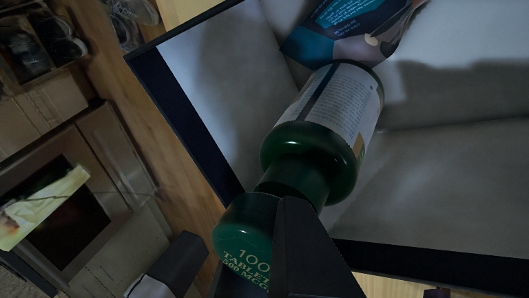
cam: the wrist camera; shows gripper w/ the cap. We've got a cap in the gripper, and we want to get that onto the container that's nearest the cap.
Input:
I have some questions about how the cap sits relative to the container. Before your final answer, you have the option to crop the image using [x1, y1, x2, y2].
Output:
[210, 120, 370, 280]
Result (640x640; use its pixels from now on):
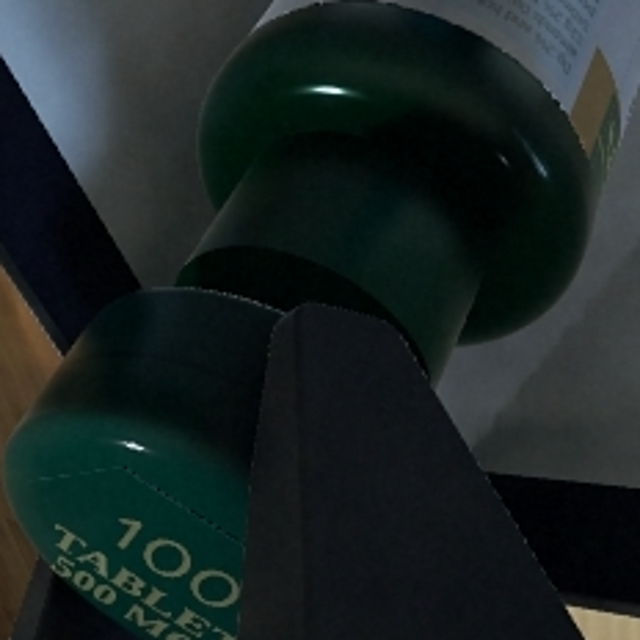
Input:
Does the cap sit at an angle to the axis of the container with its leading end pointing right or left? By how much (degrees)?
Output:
Left, 1°
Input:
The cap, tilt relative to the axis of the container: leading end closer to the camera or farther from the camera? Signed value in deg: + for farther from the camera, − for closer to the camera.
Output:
+1
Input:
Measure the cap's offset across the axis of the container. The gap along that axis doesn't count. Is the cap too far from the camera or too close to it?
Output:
Too close to the camera, by 3.7 mm.
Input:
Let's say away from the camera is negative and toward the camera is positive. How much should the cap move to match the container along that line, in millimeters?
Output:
-3.7 mm
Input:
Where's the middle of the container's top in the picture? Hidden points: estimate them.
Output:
(296, 349)
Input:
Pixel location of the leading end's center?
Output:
(256, 423)
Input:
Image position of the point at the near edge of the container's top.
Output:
(338, 272)
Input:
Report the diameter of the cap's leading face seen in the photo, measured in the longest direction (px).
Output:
397 px
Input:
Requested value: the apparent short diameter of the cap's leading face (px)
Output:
206 px
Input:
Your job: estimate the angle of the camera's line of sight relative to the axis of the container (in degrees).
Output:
56°
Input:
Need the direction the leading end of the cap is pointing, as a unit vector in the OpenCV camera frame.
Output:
[0.42, -0.61, 0.67]
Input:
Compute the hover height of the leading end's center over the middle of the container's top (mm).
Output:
12.7 mm
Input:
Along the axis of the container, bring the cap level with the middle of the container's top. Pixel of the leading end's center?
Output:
(305, 332)
